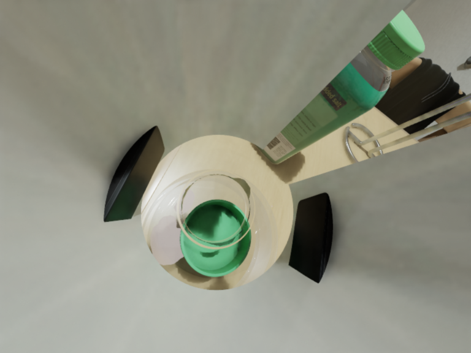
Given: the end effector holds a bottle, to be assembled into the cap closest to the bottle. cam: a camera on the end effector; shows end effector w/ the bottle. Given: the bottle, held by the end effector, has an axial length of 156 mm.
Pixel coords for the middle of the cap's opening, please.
(218, 235)

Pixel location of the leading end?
(215, 208)

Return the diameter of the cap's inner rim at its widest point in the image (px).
72 px

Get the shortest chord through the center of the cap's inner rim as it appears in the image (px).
64 px

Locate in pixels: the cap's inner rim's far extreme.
(248, 227)

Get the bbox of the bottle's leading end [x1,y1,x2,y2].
[182, 177, 245, 241]

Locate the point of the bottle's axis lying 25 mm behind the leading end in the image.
(218, 207)

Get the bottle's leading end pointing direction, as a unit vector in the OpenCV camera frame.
[-0.20, 0.20, 0.96]

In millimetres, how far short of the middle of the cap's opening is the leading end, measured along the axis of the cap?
Hard to tell from this far: roughly 1 to 17 mm. A closer look would help.

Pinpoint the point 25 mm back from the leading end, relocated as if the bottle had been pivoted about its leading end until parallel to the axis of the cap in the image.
(225, 203)

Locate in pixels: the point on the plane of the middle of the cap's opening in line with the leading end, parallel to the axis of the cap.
(212, 209)

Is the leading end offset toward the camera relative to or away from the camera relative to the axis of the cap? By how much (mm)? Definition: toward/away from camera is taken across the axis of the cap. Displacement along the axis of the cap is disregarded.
Toward, 1 mm

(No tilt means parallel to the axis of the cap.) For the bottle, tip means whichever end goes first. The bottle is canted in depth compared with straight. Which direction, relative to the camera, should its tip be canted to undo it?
Toward the camera

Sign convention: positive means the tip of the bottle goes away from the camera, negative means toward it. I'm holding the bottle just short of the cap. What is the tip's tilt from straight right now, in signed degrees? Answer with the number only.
12

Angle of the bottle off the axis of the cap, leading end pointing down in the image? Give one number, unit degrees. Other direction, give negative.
-4

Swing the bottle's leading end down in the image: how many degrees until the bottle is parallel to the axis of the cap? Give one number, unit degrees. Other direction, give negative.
4

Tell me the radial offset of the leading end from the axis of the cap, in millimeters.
22 mm
